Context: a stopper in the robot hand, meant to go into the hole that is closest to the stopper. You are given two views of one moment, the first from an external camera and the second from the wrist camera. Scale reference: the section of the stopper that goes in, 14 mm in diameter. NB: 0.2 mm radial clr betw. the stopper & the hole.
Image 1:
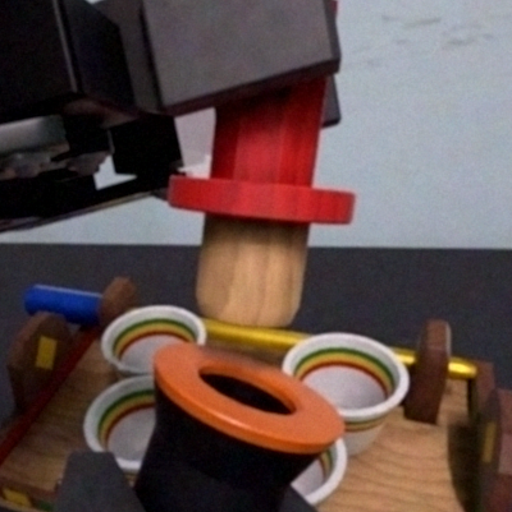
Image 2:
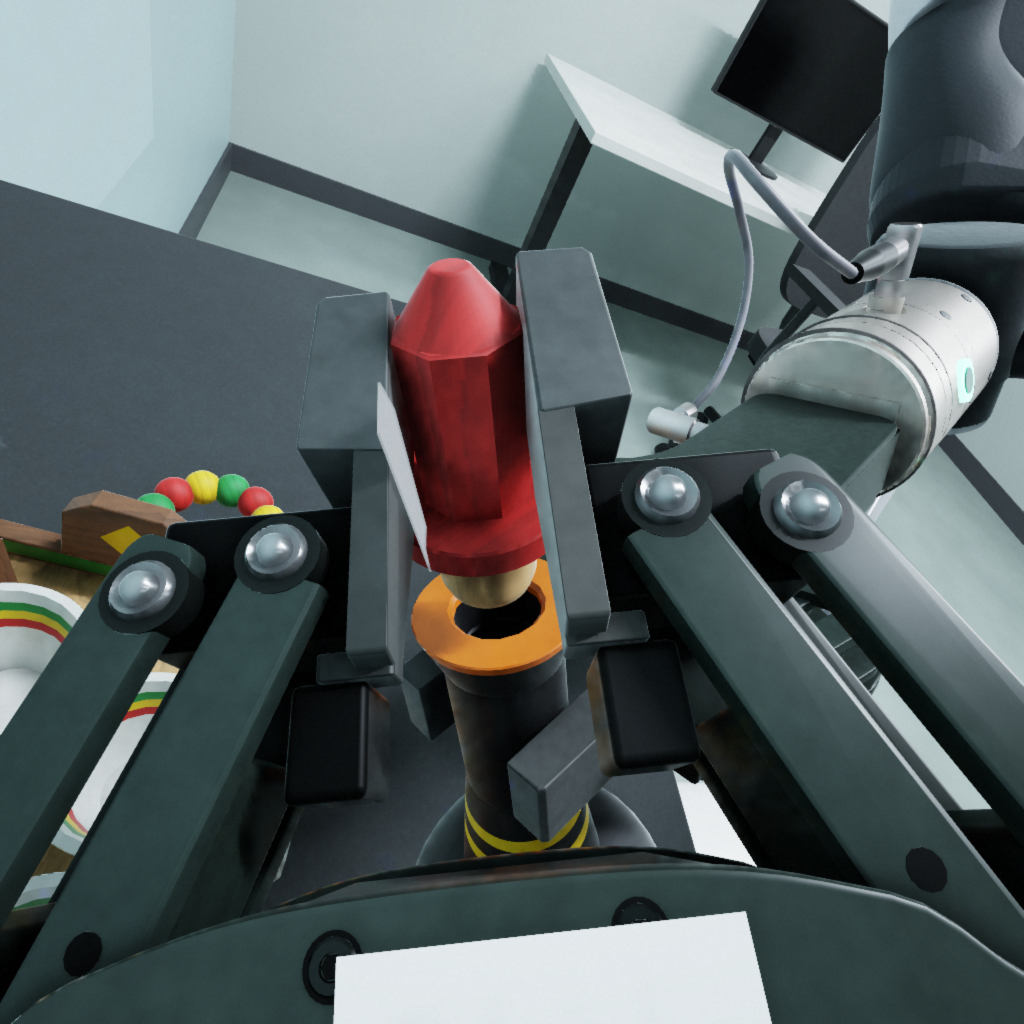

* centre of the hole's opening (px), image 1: [248, 385]
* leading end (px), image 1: [244, 316]
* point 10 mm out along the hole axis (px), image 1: [273, 320]
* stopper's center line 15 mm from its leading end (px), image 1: [258, 206]
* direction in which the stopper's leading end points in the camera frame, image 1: [-0.09, 0.97, 0.21]
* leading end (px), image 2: [489, 574]
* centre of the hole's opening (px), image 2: [496, 604]
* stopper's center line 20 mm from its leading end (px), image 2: [476, 472]
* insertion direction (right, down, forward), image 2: [0.10, 0.85, 0.52]
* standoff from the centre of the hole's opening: 8.9 mm
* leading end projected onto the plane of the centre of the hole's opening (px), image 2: [496, 620]
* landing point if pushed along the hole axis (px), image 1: [222, 374]

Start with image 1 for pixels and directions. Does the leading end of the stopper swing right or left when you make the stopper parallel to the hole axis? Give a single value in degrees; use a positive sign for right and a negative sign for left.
-13

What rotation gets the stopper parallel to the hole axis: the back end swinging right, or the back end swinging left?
right

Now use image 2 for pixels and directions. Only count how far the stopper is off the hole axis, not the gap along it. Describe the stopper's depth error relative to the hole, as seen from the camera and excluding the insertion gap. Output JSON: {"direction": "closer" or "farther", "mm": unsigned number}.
{"direction": "closer", "mm": 3.8}
